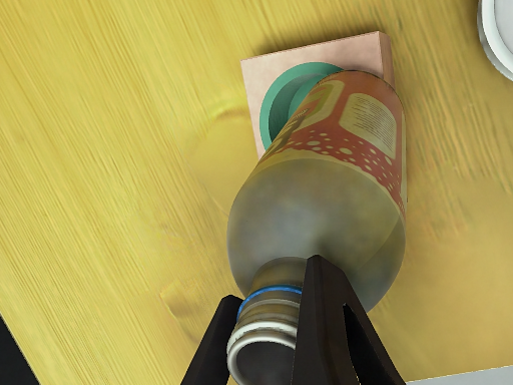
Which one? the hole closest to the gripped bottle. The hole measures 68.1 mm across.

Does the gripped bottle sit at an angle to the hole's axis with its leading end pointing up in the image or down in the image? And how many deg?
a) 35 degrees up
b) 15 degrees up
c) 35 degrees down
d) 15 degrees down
b
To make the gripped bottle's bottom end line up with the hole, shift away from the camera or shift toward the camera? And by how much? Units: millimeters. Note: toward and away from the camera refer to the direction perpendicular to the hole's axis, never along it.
Away, 27.8 mm
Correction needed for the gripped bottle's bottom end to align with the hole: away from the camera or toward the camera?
Away
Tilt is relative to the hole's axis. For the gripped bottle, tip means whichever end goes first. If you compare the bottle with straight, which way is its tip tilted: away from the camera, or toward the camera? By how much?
Away from the camera, 4 degrees
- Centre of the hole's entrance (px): (315, 127)
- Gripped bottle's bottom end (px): (352, 123)
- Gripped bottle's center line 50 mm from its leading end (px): (342, 153)
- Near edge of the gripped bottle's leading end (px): (402, 104)
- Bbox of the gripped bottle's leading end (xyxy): [301, 69, 405, 171]
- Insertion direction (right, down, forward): [0.32, -0.29, 0.90]
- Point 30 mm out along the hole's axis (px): (299, 132)
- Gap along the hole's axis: 10.9 mm
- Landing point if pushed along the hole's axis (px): (356, 121)
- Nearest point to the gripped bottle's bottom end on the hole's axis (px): (309, 129)
